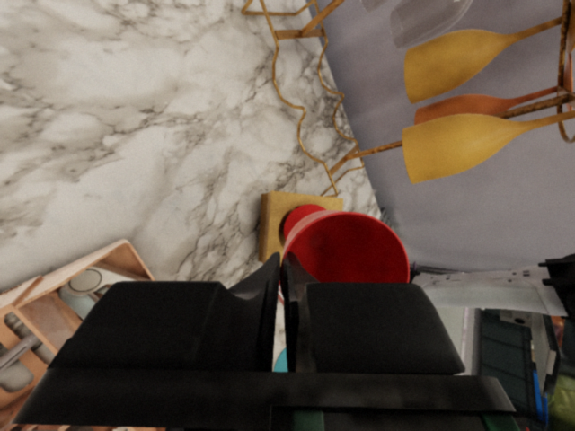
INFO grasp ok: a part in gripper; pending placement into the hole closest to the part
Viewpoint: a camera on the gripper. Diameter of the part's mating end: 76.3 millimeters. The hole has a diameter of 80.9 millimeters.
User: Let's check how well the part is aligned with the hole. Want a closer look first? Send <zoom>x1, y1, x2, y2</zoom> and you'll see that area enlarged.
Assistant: <zoom>230, 90, 480, 340</zoom>
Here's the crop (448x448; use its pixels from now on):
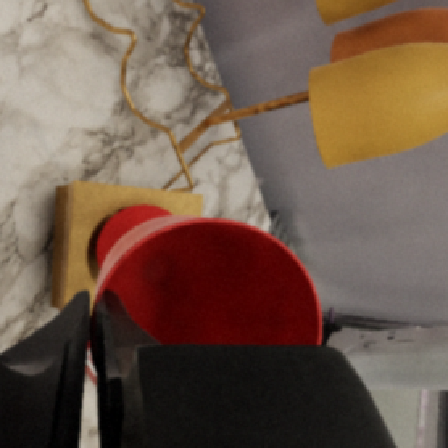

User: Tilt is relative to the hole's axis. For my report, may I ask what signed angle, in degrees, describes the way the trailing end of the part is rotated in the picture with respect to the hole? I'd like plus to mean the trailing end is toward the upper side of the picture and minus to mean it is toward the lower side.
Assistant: -9°

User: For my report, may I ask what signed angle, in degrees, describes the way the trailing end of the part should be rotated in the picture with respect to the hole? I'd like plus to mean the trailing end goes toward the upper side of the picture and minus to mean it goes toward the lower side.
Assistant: +9°

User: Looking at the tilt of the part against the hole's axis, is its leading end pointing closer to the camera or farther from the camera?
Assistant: farther

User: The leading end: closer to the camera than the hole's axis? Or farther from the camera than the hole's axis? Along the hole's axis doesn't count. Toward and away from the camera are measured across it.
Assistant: farther
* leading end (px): (143, 251)
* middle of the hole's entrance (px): (134, 254)
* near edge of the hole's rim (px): (88, 243)
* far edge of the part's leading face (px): (187, 263)
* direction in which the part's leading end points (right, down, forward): [-0.03, -0.11, 0.99]
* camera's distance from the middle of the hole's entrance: 30.7 cm

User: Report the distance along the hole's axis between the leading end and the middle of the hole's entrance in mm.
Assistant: Unclear from this far: about 6 to 37 mm. A closer look would settle it.
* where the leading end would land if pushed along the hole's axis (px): (138, 250)
